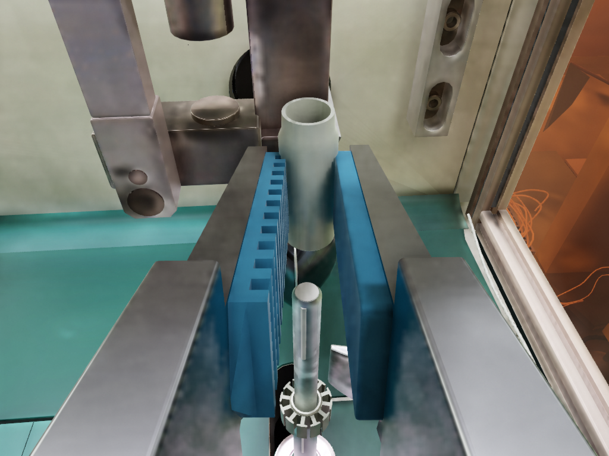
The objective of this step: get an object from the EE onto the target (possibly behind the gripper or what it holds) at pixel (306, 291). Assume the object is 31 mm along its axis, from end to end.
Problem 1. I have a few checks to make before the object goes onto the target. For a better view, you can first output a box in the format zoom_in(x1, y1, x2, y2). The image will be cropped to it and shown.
zoom_in(190, 90, 470, 370)
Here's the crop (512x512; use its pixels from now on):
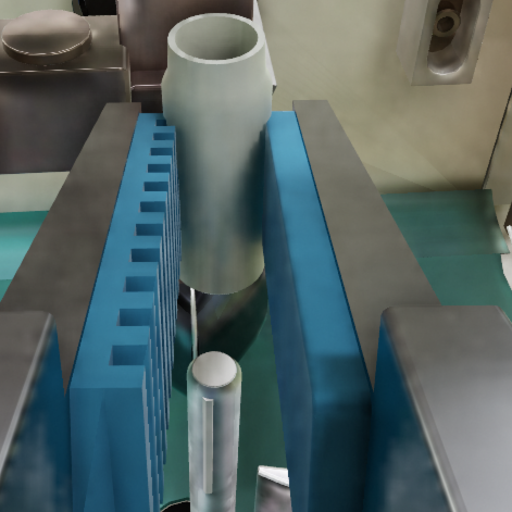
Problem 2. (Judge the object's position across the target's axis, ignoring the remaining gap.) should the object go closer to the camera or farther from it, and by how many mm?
closer to the camera, 2.2 mm
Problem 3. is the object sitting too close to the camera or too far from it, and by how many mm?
too far from the camera, 2.2 mm
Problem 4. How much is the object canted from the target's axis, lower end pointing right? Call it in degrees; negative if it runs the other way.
1
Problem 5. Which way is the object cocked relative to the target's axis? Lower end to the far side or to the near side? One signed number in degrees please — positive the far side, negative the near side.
0
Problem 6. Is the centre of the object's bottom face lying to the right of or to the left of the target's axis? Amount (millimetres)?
right, 0.4 mm
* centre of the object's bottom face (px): (218, 263)
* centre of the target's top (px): (214, 368)
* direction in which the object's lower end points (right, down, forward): [0.02, 0.71, 0.71]
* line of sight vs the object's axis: 44°
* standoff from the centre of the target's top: 17.7 mm
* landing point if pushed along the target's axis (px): (217, 355)
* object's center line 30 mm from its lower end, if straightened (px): (222, 41)
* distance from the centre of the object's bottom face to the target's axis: 2.3 mm
